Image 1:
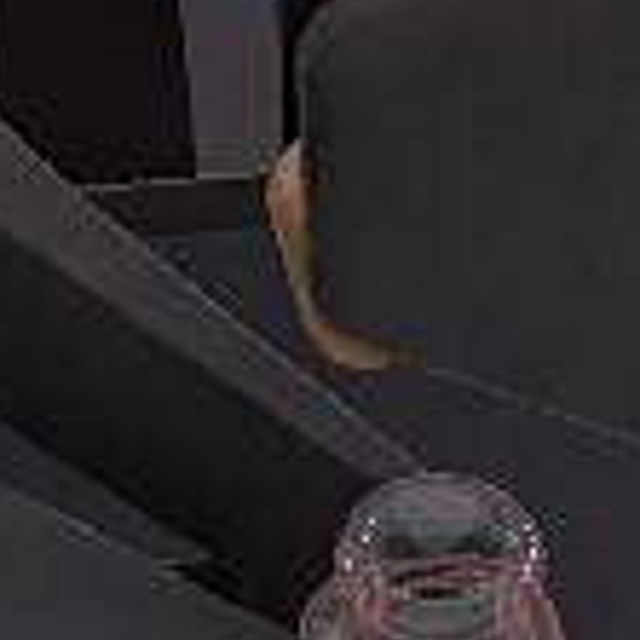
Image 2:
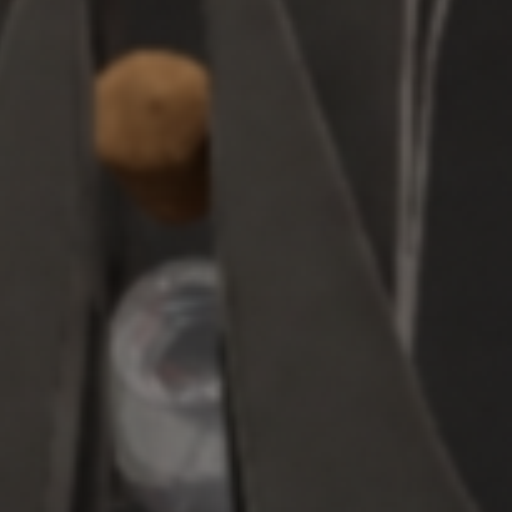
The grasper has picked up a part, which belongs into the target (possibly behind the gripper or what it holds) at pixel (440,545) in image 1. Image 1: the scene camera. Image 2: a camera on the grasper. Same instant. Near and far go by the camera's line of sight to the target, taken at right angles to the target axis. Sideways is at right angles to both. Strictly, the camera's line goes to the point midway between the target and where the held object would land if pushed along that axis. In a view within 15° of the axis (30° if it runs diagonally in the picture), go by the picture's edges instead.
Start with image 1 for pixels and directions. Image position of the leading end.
[365, 334]

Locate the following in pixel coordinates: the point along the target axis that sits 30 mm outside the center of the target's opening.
[431, 67]

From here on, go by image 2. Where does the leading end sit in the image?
[182, 190]

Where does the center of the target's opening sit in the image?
[187, 329]

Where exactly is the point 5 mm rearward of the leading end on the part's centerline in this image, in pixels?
[164, 149]

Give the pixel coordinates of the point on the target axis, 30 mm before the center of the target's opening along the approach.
[66, 91]

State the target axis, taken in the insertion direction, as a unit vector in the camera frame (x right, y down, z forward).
[0.23, 0.45, 0.86]

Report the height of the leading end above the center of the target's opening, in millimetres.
12.6

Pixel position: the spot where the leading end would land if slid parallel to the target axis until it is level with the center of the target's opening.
[223, 281]

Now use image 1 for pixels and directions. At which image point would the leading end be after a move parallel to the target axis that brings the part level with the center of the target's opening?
[374, 515]

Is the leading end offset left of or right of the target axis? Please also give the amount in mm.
3.3 mm left

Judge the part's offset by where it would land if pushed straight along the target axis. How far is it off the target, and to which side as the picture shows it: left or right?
3.3 mm to the left

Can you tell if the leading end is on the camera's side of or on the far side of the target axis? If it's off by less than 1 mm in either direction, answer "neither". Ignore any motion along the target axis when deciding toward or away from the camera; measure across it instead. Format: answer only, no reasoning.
far side

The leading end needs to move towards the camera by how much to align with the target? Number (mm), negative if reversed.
+2.1
